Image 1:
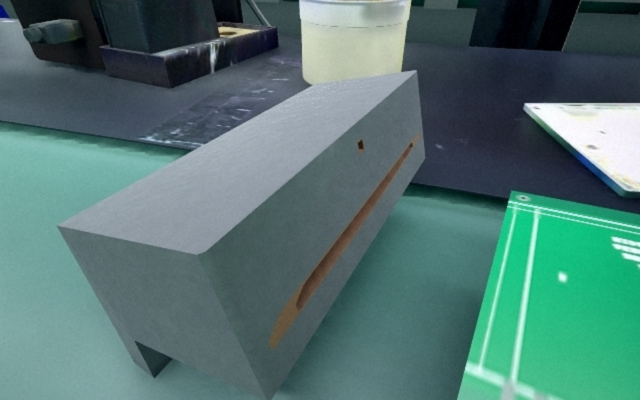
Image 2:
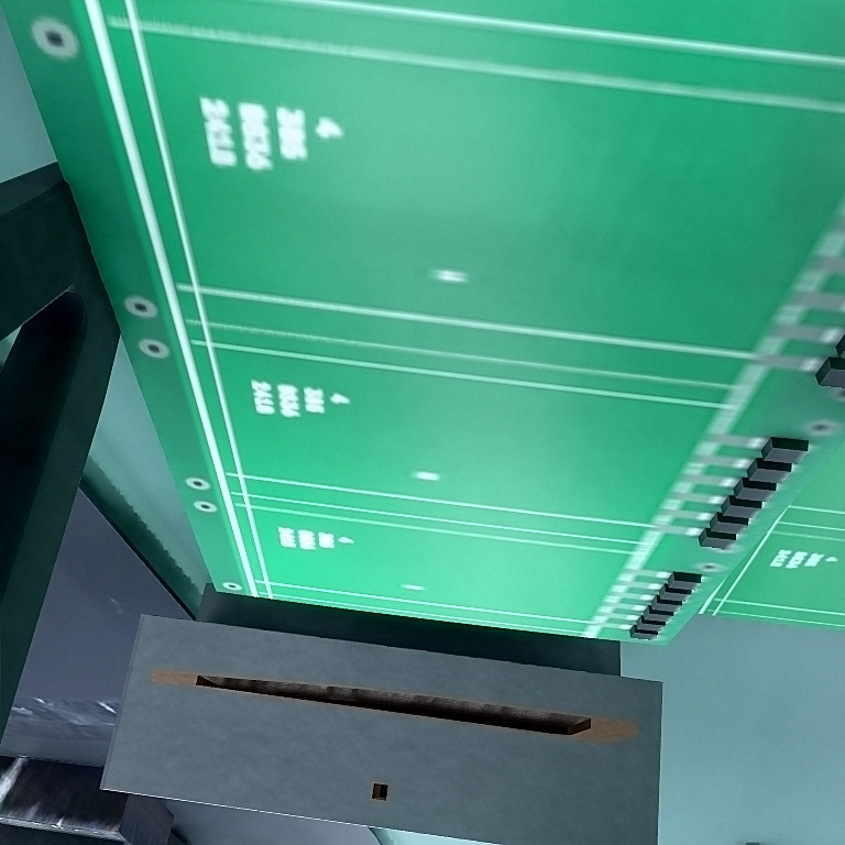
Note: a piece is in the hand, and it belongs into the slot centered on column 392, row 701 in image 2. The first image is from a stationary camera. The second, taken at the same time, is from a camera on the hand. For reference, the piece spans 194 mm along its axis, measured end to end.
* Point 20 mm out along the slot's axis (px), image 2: [388, 692]
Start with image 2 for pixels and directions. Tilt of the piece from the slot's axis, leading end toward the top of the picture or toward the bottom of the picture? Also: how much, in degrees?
Down, 10°
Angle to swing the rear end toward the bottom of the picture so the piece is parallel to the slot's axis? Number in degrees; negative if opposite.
10
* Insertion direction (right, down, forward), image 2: [0.00, 0.37, 0.93]
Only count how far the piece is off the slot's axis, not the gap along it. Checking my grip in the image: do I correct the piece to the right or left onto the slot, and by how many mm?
Left, 9.5 mm
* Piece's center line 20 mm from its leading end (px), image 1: [590, 306]
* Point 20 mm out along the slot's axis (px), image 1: [444, 207]
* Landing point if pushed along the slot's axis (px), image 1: [368, 256]
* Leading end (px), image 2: [440, 615]
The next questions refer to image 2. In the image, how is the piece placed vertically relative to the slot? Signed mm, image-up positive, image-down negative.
+12.1 mm
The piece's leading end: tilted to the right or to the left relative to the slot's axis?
Left
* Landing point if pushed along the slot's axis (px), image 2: [438, 641]
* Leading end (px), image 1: [489, 275]
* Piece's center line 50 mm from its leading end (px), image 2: [466, 482]
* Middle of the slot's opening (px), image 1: [371, 202]
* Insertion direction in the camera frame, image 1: [-0.85, -0.06, 0.53]
